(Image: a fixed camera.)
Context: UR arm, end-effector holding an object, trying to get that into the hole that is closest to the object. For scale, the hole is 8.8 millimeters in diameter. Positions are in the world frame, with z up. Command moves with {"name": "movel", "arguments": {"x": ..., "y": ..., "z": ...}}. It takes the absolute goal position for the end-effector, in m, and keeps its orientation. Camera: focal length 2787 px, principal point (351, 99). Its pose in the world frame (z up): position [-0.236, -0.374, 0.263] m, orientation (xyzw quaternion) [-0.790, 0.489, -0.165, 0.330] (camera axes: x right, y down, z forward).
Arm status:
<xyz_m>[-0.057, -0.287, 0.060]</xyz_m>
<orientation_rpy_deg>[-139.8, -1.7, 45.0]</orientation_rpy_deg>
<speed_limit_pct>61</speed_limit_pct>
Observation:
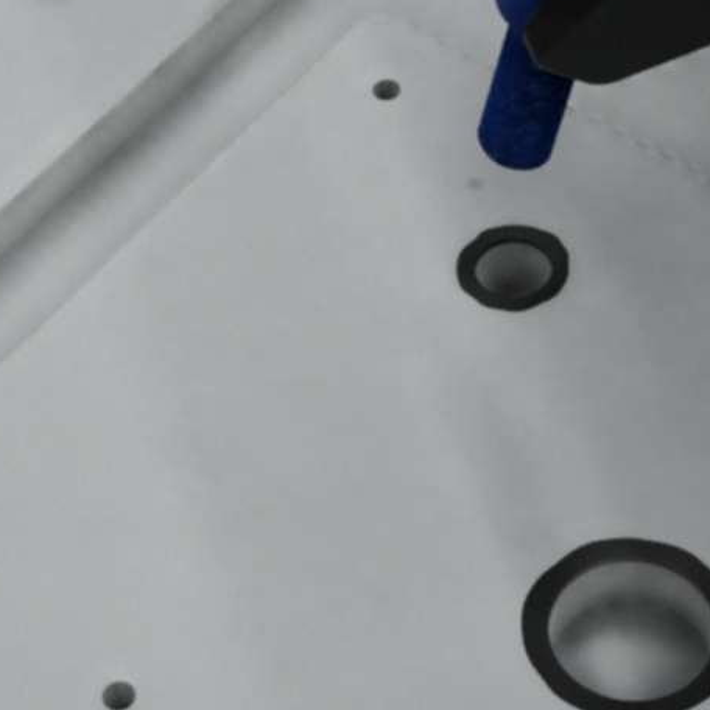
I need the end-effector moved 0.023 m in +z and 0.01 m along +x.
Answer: {"name": "movel", "arguments": {"x": -0.047, "y": -0.287, "z": 0.083}}

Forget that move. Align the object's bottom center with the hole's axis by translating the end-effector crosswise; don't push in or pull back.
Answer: {"name": "movel", "arguments": {"x": -0.055, "y": -0.285, "z": 0.060}}
